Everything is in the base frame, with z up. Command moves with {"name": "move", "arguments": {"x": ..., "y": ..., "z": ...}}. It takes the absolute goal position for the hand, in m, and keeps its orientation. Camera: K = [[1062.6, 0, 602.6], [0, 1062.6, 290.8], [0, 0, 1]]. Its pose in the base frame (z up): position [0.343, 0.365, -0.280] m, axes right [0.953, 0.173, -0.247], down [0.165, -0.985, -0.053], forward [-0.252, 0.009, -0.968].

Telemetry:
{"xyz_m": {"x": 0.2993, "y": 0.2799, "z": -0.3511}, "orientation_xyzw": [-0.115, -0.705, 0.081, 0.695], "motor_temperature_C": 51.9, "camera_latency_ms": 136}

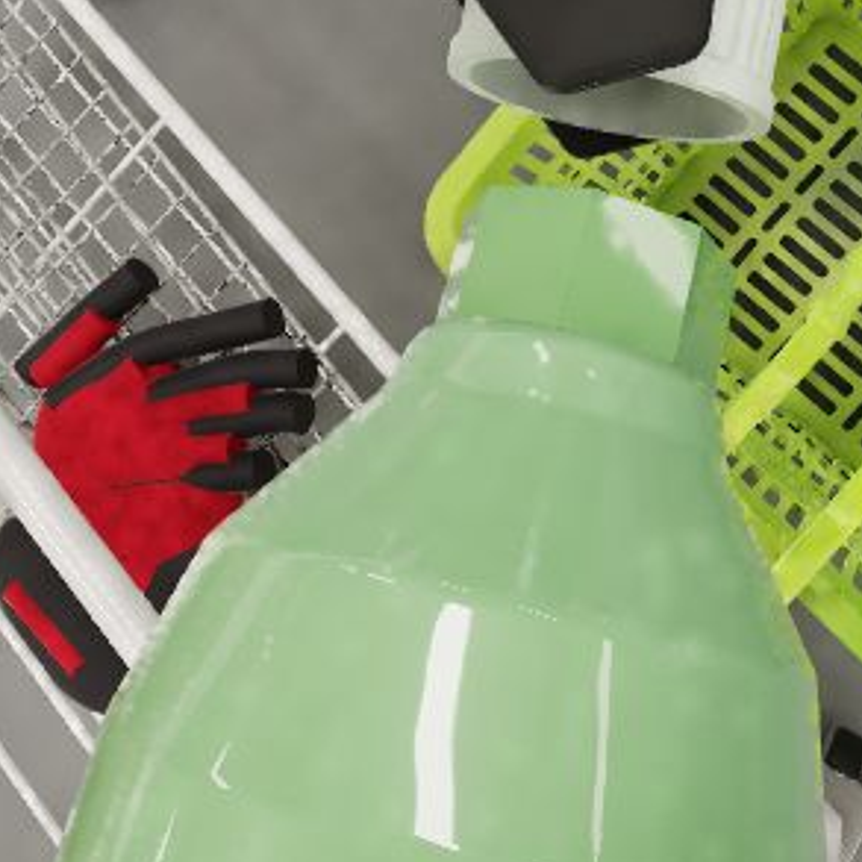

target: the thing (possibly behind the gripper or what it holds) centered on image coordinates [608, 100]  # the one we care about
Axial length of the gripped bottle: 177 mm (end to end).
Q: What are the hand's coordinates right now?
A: {"x": 0.2993, "y": 0.2799, "z": -0.3511}
